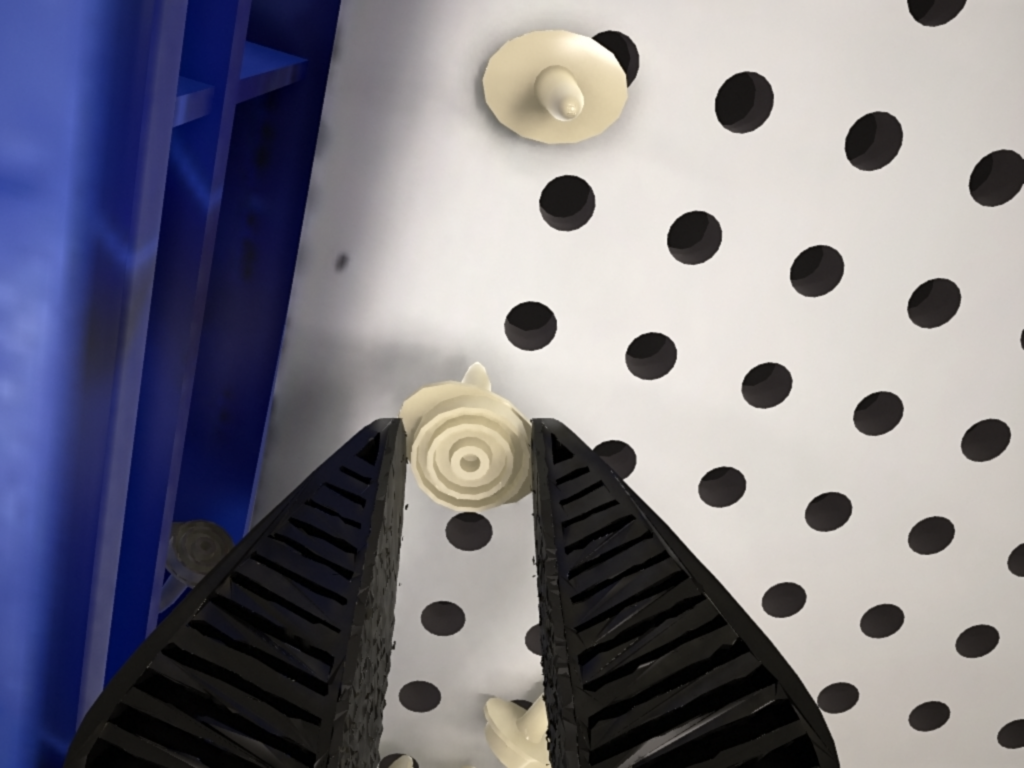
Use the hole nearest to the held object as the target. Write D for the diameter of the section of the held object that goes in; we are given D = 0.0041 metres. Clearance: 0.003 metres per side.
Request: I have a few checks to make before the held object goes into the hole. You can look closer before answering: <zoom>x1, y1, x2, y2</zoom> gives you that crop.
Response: <zoom>390, 200, 670, 480</zoom>
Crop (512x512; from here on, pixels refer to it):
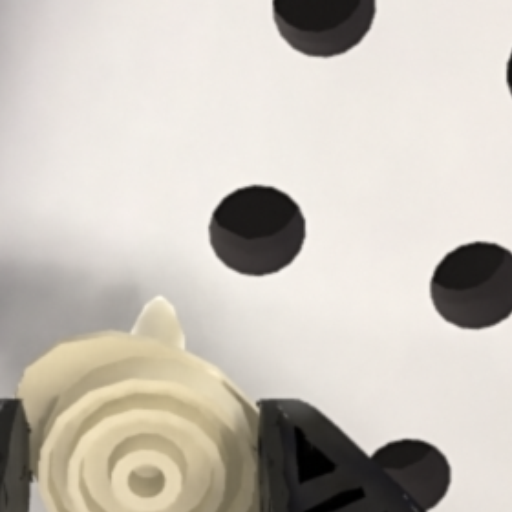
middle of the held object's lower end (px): (160, 295)
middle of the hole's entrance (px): (257, 231)
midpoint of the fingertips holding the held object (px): (143, 421)
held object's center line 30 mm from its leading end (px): (150, 430)
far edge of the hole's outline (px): (257, 276)
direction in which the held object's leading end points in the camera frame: [-0.01, -0.40, 0.92]
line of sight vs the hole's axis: 21°

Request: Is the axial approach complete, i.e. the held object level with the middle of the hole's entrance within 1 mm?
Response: no
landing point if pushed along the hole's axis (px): (161, 262)

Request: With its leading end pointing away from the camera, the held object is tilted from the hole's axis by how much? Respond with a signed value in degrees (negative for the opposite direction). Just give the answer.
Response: 1

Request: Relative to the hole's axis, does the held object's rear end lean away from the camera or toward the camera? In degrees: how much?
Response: toward, 1°

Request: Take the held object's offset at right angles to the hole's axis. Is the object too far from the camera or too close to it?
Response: Too far from the camera, by 3.2 mm.

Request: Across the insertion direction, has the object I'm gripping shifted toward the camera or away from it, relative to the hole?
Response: It has shifted away from the camera.
